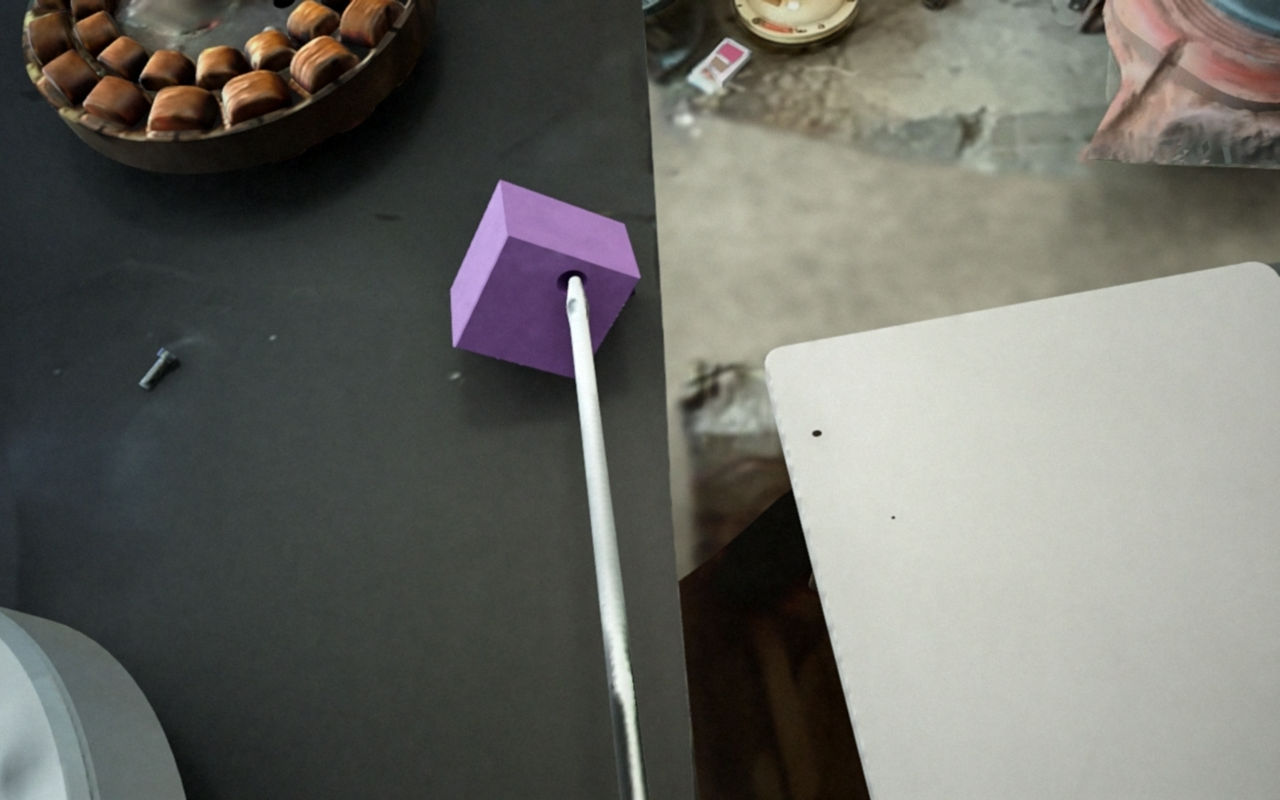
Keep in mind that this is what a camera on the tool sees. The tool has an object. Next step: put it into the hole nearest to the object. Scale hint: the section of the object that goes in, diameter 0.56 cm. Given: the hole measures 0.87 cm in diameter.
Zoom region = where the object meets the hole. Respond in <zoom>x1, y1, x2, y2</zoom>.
<zoom>510, 210, 640, 340</zoom>
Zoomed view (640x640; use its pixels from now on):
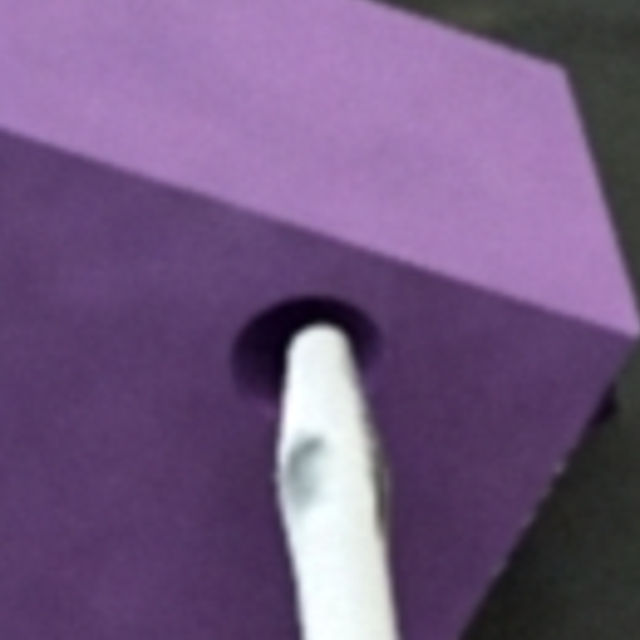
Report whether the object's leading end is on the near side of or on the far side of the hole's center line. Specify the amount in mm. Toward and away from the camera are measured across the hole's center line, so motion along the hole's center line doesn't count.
3 mm to the near side
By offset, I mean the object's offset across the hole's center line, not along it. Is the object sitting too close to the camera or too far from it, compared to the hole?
Too close
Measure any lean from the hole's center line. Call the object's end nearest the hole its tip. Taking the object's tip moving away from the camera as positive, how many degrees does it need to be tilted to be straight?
-2°
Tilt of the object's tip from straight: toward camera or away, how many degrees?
Away, 2°
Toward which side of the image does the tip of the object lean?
Right
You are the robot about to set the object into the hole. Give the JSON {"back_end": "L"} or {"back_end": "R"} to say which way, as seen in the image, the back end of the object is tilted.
{"back_end": "L"}
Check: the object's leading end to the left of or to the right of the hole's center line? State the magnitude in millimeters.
1 mm right
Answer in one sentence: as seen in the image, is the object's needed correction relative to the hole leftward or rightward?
Its needed correction is leftward.
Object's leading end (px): (320, 351)
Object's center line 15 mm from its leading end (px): (340, 519)
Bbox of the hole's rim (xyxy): [228, 295, 386, 423]
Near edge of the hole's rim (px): (294, 296)
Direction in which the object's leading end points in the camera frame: [-0.12, -0.67, 0.73]
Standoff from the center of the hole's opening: 4 mm
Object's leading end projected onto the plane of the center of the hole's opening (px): (311, 307)
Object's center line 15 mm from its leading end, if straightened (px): (357, 523)
